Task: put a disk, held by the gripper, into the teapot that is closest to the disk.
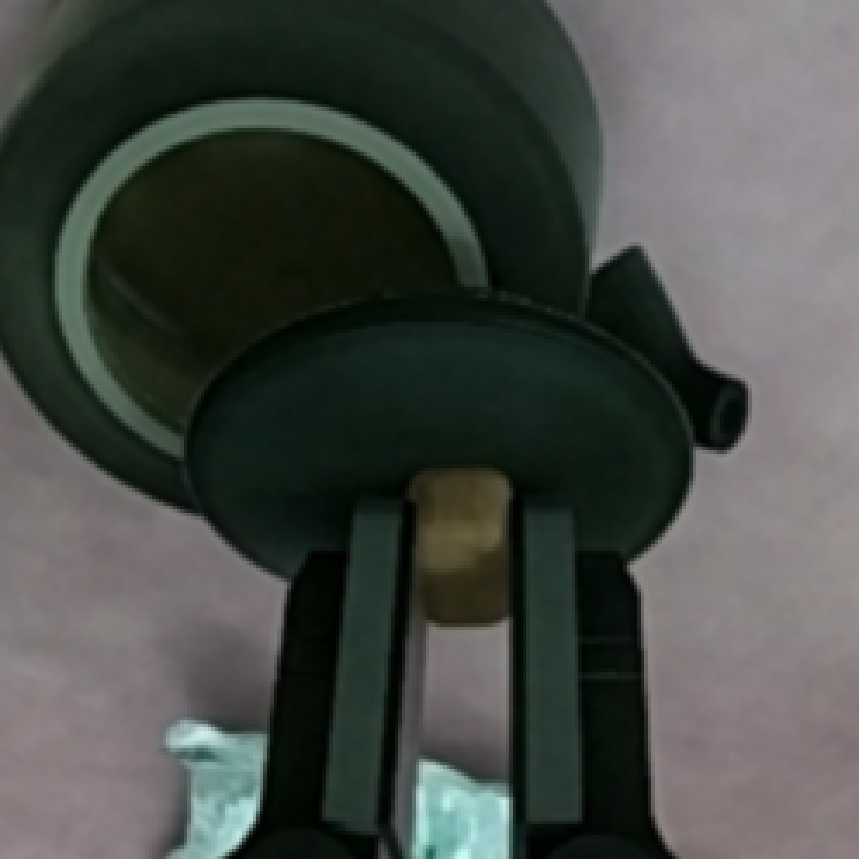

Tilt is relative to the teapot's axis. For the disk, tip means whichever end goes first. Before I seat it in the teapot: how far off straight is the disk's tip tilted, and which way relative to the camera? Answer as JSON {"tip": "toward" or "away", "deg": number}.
{"tip": "toward", "deg": 16}

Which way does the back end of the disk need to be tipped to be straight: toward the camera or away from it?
The back end needs to be tipped toward the camera.

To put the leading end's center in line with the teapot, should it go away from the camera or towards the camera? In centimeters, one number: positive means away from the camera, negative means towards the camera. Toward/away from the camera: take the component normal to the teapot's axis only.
-0.28

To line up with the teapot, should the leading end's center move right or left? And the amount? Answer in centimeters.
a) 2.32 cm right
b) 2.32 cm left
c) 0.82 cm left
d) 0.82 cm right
b

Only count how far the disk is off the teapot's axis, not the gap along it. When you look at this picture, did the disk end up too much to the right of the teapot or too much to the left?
right

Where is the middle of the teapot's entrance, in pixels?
[267, 309]

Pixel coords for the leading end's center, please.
[439, 403]

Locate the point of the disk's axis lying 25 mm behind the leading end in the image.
[435, 577]

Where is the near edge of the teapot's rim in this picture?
[283, 128]

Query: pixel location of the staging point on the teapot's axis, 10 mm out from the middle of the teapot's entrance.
[256, 349]

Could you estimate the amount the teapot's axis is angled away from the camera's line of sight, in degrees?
31 degrees

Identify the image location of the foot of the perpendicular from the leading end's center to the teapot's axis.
[253, 360]

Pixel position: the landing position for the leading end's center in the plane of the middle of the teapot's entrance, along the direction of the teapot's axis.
[439, 349]
